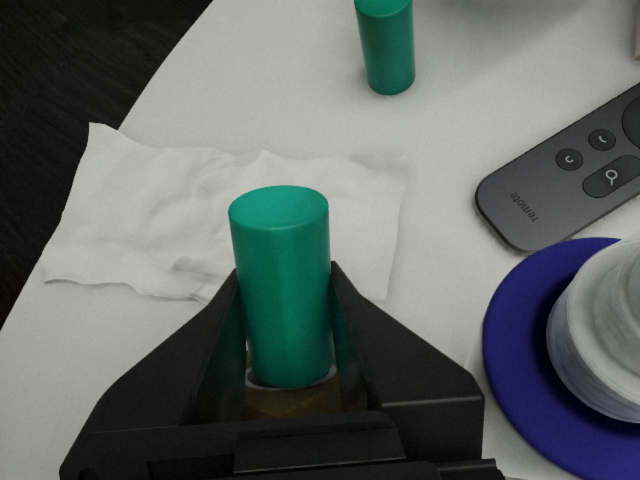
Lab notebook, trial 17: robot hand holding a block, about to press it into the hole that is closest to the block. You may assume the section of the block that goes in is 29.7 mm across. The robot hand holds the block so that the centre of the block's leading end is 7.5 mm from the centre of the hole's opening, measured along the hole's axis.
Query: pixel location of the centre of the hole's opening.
(288, 372)

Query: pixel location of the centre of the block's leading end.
(292, 358)

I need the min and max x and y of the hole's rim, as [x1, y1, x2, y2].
[246, 358, 329, 387]

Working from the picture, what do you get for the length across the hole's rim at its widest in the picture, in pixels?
83 px

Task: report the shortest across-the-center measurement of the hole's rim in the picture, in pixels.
28 px

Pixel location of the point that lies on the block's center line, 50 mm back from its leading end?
(280, 233)

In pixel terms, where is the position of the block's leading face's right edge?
(334, 353)

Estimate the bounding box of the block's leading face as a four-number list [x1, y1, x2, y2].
[250, 331, 334, 389]

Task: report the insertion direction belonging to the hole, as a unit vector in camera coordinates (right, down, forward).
[0.07, 0.99, 0.09]

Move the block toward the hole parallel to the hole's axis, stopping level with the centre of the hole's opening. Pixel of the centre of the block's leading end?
(293, 379)

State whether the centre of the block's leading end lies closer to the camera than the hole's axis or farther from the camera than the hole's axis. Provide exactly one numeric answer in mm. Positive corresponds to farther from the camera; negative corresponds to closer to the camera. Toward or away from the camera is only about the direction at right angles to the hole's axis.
-7.9

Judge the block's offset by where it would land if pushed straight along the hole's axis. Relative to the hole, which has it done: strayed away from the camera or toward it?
toward

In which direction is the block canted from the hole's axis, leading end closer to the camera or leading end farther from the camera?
farther

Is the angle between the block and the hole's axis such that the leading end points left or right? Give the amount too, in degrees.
right, 1°

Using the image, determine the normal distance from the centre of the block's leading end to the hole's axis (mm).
8.1 mm
